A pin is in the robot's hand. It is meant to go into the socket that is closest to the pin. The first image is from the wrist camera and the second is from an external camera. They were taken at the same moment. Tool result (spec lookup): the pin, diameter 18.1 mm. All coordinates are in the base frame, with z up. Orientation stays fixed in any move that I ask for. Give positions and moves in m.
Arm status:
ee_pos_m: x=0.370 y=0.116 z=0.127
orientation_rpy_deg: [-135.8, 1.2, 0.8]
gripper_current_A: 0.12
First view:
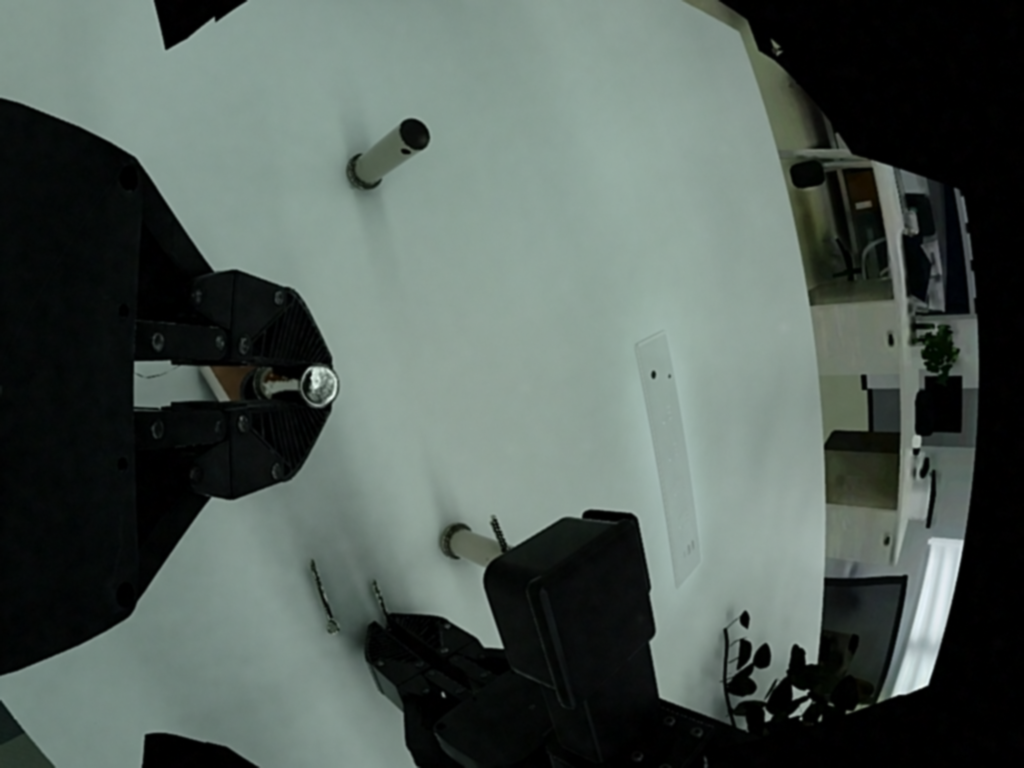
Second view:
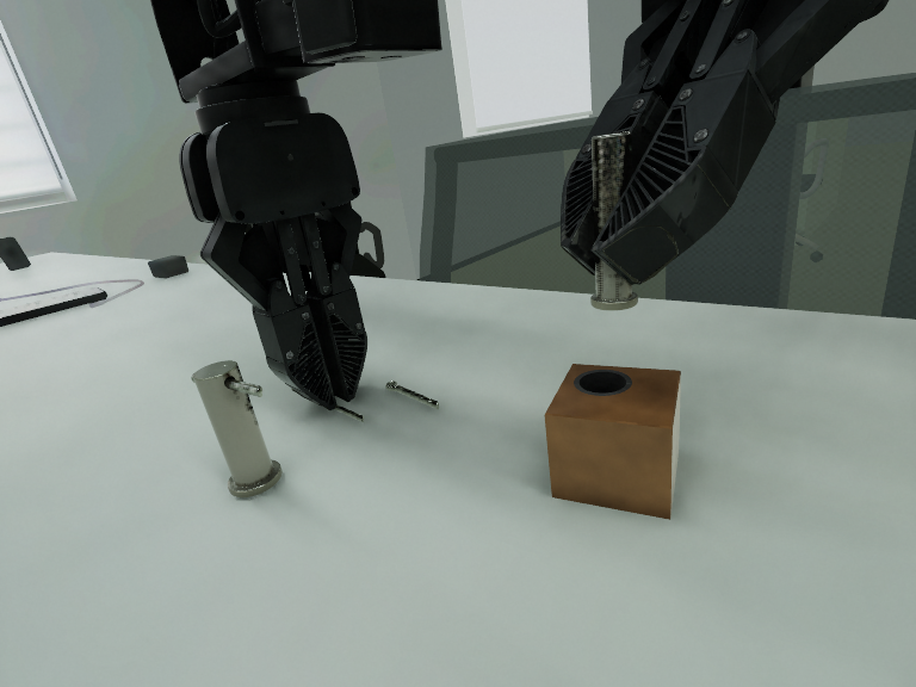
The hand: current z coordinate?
0.127 m

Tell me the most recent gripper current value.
0.12 A
